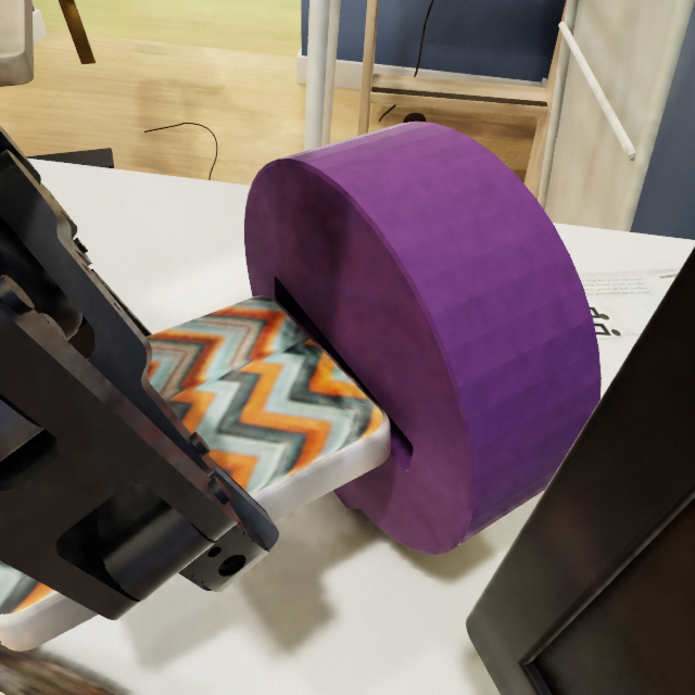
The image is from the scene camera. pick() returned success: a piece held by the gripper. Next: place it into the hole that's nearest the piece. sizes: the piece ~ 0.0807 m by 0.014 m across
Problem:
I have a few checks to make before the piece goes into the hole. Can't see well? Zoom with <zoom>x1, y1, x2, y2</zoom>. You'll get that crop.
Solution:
<zoom>150, 200, 470, 520</zoom>
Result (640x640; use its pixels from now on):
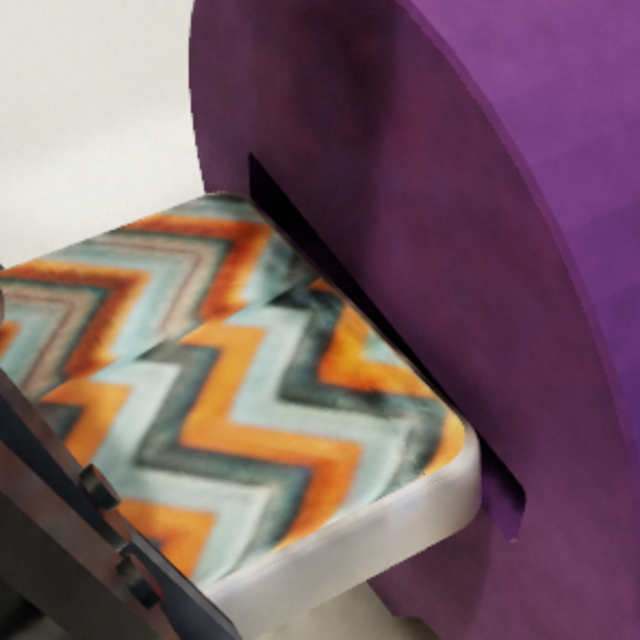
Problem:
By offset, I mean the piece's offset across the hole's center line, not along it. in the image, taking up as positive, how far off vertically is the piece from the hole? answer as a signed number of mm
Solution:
+1.7 mm
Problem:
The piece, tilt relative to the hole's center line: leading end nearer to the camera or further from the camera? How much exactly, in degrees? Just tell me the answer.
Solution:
Nearer, 1 deg
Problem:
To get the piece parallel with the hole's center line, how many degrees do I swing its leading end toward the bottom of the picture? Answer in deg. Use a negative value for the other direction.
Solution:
0
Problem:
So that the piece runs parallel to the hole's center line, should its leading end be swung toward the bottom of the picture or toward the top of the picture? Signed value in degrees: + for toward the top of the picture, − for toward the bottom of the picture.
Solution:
0
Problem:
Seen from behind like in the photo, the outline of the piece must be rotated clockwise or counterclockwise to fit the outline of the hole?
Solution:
clockwise
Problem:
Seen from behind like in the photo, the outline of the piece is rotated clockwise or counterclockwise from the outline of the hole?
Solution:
counterclockwise
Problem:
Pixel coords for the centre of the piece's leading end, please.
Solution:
(353, 327)
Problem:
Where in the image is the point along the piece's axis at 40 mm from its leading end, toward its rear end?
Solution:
(119, 431)
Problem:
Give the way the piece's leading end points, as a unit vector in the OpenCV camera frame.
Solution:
[0.85, -0.37, 0.38]
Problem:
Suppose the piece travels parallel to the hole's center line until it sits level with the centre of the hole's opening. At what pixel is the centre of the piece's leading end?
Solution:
(367, 321)
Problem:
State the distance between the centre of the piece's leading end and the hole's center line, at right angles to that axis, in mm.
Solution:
1.8 mm
